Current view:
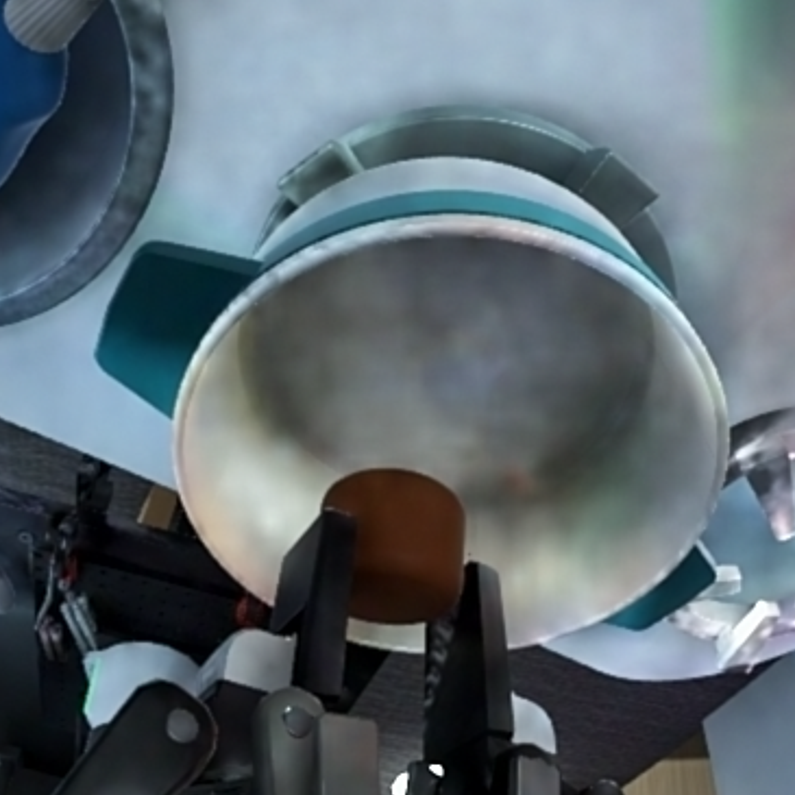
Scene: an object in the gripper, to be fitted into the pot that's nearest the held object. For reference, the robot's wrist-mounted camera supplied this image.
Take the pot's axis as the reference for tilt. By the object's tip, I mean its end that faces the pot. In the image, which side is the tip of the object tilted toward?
Right
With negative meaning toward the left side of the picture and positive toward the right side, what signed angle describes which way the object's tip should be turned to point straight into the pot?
-4.0°
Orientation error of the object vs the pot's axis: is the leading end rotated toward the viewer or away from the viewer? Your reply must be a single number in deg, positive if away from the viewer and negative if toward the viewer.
-14.6
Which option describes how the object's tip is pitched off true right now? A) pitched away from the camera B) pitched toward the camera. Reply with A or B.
B
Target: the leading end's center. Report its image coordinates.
(394,501)
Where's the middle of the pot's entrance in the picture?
(452,494)
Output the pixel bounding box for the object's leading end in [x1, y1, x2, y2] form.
[328, 462, 461, 534]
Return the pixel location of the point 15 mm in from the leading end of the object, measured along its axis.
(387,563)
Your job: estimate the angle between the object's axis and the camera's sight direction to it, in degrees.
58.2
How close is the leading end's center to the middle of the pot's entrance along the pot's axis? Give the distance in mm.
3 mm
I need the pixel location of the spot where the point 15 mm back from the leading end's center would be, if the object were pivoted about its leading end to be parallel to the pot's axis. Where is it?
(392,553)
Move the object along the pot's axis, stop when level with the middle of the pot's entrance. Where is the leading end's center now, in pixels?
(395,491)
